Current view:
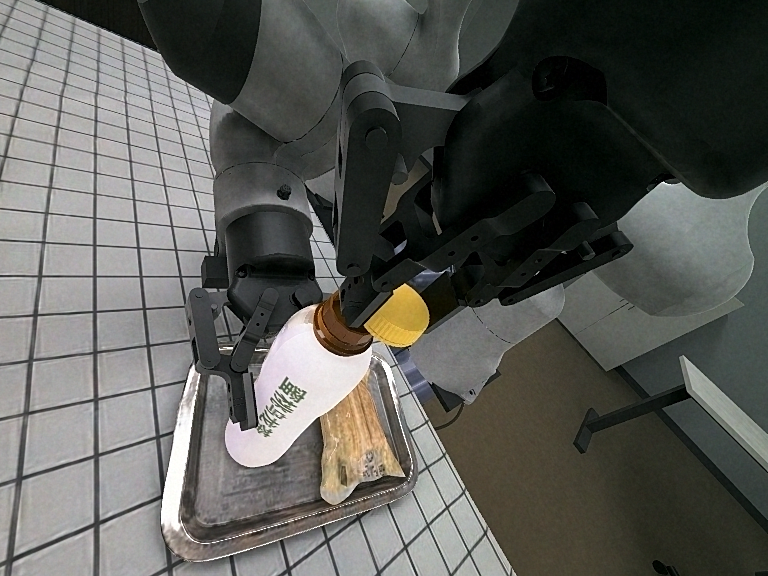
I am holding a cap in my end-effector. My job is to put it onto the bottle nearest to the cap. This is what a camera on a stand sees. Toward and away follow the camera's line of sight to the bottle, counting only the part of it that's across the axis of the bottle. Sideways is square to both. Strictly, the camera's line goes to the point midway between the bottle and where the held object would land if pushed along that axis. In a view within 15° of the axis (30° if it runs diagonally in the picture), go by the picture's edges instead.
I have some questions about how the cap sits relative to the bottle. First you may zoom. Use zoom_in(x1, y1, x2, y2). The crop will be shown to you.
zoom_in(300, 250, 460, 410)
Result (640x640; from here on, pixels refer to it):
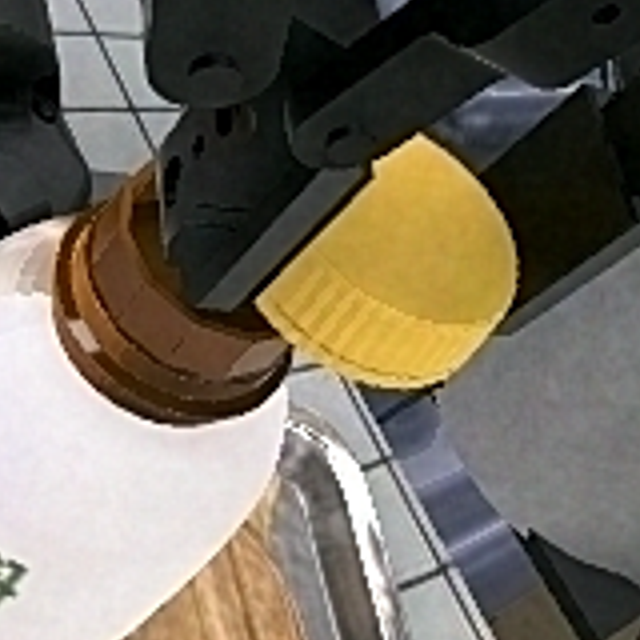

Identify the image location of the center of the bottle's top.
(226, 241)

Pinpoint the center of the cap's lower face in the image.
(355, 269)

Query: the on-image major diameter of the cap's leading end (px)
281 px

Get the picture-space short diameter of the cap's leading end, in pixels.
180 px

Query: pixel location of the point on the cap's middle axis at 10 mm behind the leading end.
(390, 226)

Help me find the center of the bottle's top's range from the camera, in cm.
16.7 cm

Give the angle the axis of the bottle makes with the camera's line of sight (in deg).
48°

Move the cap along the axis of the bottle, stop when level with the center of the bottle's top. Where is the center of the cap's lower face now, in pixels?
(320, 308)

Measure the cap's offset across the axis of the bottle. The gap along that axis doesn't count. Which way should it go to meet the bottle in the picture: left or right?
Left

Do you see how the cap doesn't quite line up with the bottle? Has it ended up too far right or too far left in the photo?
It's ended up too far right.
